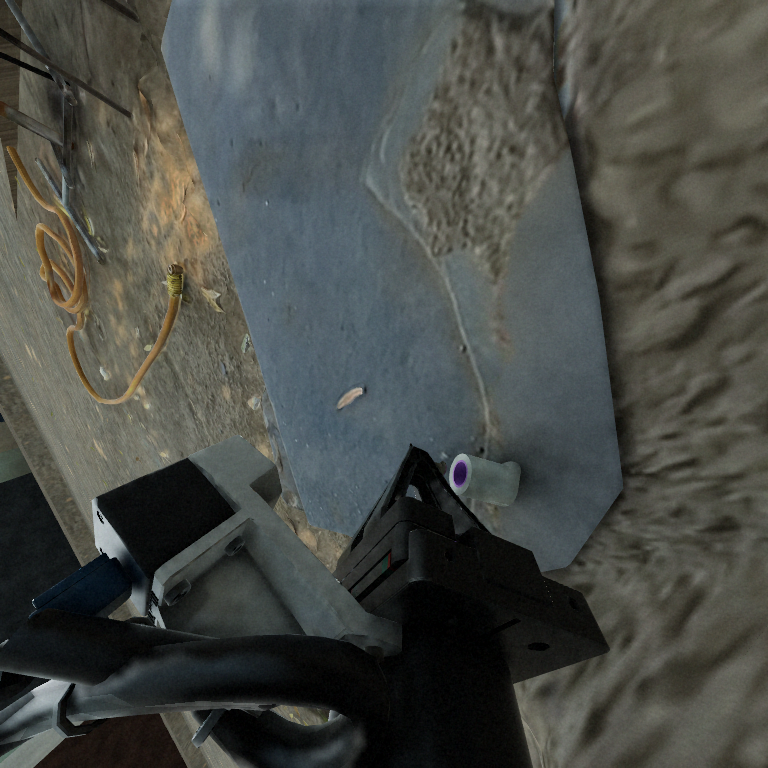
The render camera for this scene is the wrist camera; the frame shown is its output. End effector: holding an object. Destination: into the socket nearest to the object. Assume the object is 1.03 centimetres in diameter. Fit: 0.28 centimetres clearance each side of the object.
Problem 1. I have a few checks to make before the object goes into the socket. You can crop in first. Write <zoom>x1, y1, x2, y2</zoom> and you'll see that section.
<zoom>410, 410, 510, 510</zoom>
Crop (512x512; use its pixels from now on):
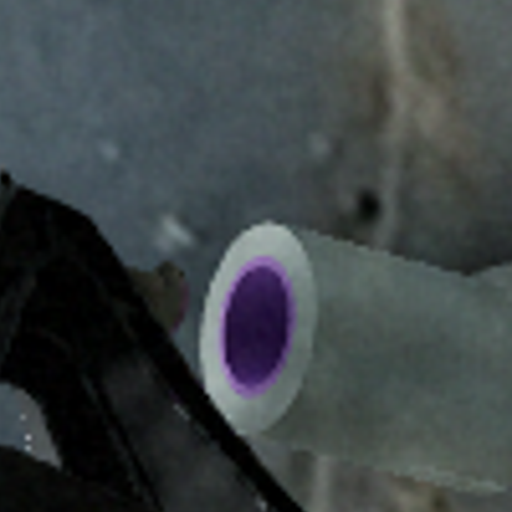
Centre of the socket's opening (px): [254, 325]
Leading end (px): [175, 302]
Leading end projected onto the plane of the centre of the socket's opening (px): [242, 320]
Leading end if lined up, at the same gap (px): [187, 307]
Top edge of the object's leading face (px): [182, 264]
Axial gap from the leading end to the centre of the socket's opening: 10.2 mm
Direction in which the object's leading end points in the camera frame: [0.94, 0.29, 0.20]

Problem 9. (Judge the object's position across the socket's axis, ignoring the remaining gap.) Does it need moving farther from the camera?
No.

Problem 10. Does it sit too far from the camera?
Yes.
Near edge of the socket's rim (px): [287, 334]
